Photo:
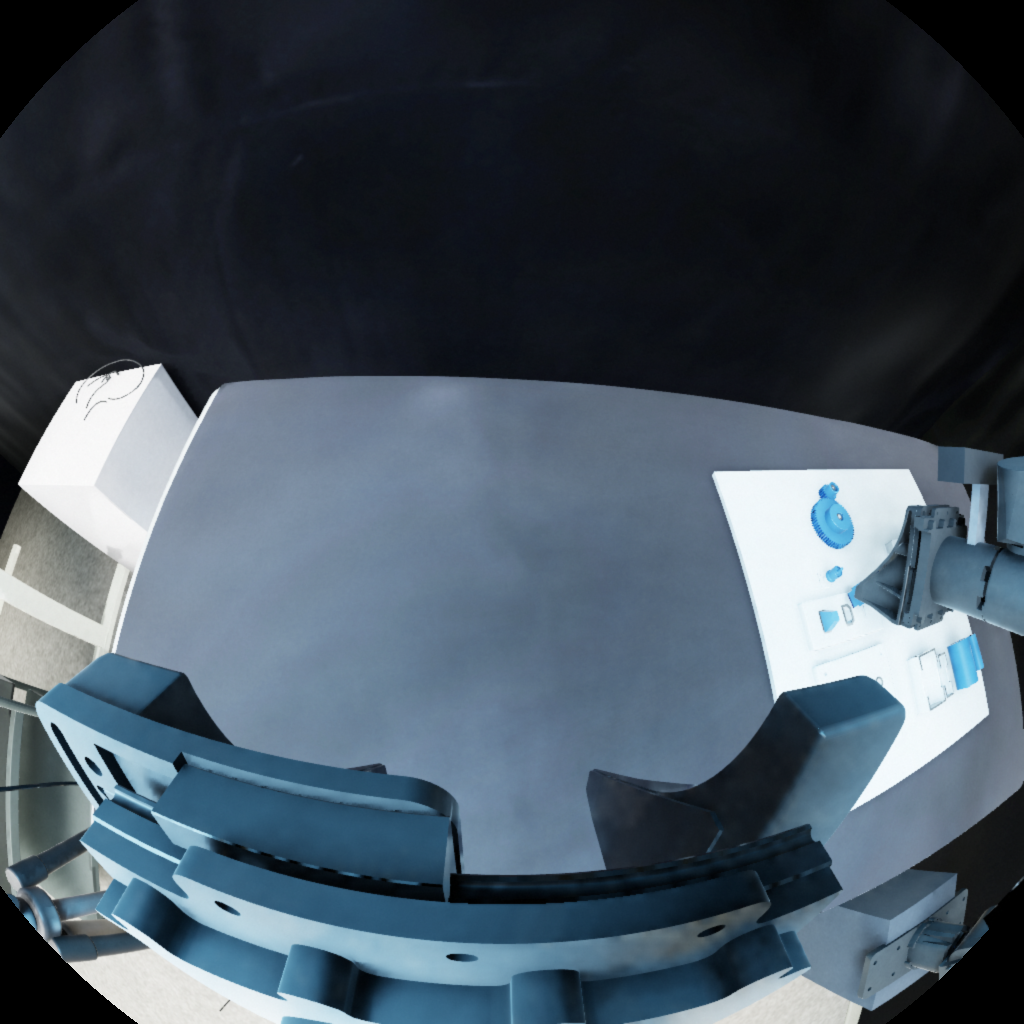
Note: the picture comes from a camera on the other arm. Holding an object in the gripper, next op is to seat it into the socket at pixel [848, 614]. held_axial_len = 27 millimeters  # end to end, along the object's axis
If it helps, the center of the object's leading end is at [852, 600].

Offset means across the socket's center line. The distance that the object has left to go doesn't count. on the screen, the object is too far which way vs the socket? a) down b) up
b

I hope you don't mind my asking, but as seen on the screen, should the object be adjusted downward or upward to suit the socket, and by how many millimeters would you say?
Downward, 12 mm

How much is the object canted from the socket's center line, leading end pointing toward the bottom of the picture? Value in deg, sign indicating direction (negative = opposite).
3
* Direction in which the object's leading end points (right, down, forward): [-0.06, 0.54, 0.84]
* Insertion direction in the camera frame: [-0.04, 0.49, 0.87]
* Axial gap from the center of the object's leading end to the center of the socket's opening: 12 mm
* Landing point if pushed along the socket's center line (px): [844, 604]
